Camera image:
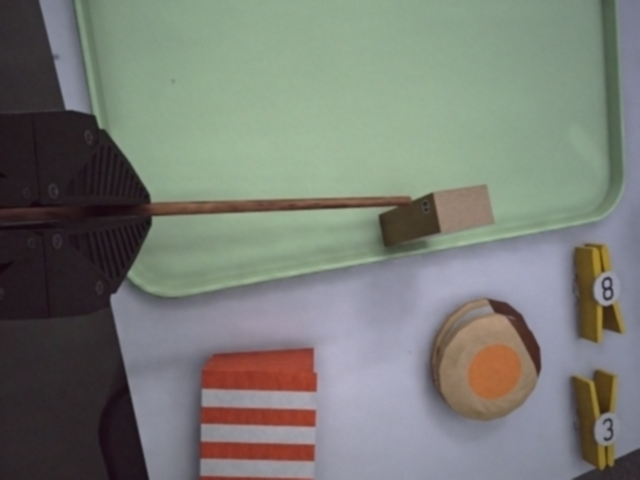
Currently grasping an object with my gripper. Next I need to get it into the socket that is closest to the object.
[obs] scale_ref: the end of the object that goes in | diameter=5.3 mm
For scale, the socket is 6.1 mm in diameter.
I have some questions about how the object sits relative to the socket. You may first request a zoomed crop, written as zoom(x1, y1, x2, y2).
zoom(340, 120, 470, 250)
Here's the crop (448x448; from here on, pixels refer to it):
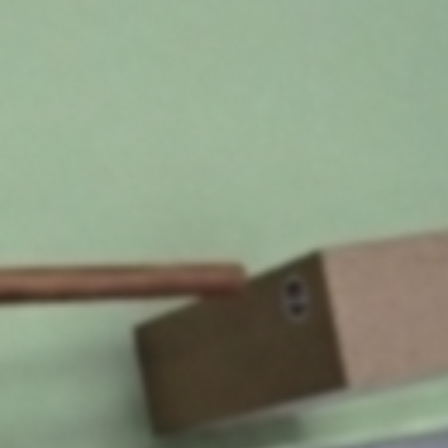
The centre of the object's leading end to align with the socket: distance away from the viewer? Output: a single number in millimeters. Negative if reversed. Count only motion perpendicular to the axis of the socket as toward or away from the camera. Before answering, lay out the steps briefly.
Leading end at [241, 278], socket at [295, 298]
Gap along the axis ≈ 13.7 mm
Pushed straight in, it lands at [320, 267]
Its miss has a component of 29.1 px toward the viewer
Scale that way ≈ 3.38 px/mm
Offset = 29.1 / 3.38 = 8.6 mm
Answer: 8.6
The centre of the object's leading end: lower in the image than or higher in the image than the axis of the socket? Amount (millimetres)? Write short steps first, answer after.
Leading end at [241, 278], socket at [295, 298]
Gap along the axis ≈ 13.7 mm
Pushed straight in, it lands at [320, 267]
Its miss has a component of 27.7 px toward the top of the picture
Scale that way ≈ 6.43 px/mm
Offset = 27.7 / 6.43 = 4.3 mm
Answer: Higher, 4.3 mm
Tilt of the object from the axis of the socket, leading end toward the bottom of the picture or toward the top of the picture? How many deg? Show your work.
Leading end at [241, 278]
30 mm back along its center line: [57, 284]
If it were straight, that would be at [58, 305]
The difference has a component of 20.4 px toward the top of the picture
At about 6.91 px/mm, that's 20.4 / 6.91 = 3.0 mm
Its tail end leans asin(3.0 / 30) = 6° that way, so its leading end points toward the bottom of the picture
Answer: Down, 6°
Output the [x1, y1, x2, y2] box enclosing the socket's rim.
[285, 279, 305, 317]
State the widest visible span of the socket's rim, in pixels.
39 px
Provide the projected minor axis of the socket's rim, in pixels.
20 px
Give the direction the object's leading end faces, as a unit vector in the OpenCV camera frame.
[0.95, -0.06, 0.32]
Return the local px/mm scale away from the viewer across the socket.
3.3
